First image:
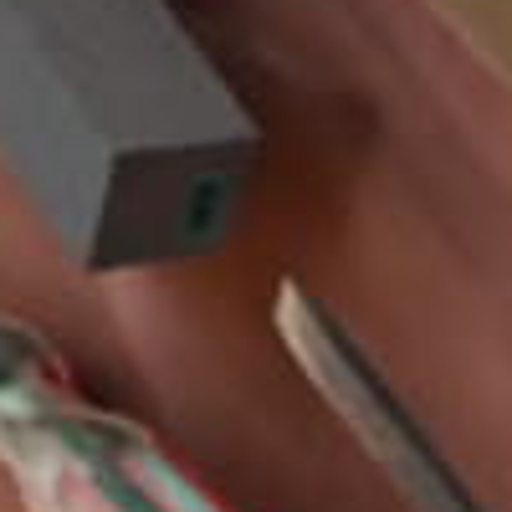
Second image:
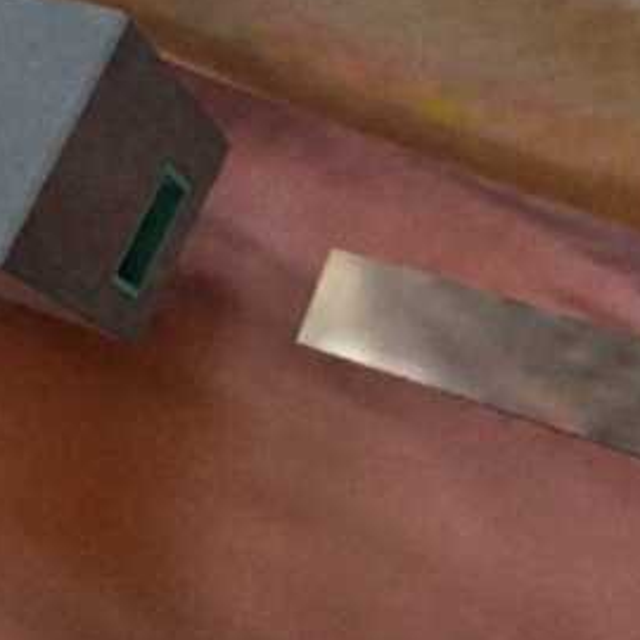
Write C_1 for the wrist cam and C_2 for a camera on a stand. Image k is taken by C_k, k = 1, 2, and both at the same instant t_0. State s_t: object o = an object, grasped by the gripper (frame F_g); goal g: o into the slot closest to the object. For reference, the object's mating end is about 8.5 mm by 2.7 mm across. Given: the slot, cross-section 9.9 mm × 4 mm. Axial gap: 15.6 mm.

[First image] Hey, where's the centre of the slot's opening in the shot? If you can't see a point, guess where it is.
(201, 208)
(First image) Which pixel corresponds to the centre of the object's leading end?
(282, 297)
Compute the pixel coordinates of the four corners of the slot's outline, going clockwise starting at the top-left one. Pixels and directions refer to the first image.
(195, 182), (223, 178), (206, 233), (179, 237)
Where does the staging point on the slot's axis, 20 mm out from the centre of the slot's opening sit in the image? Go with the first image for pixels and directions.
(285, 324)
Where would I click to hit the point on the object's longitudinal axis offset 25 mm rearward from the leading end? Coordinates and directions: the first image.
(394, 440)
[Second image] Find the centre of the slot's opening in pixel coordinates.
(152, 231)
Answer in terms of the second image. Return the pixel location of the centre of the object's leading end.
(315, 295)
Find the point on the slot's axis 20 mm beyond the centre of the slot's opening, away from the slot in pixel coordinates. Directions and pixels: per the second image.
(356, 297)
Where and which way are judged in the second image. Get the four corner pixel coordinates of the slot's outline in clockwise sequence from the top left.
(166, 171), (186, 191), (138, 290), (115, 274)
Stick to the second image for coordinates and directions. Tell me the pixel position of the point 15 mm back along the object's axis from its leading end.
(482, 348)
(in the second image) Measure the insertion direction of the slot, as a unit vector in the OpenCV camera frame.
[-0.91, -0.29, 0.31]
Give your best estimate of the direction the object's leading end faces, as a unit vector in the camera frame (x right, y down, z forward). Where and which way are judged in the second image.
[-0.92, -0.29, 0.28]
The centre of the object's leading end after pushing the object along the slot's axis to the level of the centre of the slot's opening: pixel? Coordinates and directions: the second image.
(163, 245)
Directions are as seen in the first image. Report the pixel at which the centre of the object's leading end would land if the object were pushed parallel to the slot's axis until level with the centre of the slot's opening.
(216, 208)
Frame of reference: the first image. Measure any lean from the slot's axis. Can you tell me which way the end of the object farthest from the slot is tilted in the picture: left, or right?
Right
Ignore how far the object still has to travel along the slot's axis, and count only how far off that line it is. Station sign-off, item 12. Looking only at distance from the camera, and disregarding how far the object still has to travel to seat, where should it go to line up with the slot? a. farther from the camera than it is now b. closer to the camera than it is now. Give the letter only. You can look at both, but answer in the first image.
b
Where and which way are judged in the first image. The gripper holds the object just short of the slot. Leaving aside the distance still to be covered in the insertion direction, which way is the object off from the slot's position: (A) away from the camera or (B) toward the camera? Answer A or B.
A
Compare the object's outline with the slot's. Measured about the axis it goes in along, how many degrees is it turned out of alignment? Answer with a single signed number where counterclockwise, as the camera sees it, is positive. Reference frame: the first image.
+4 degrees
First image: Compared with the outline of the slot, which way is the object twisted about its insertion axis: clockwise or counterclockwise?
It's twisted counterclockwise.
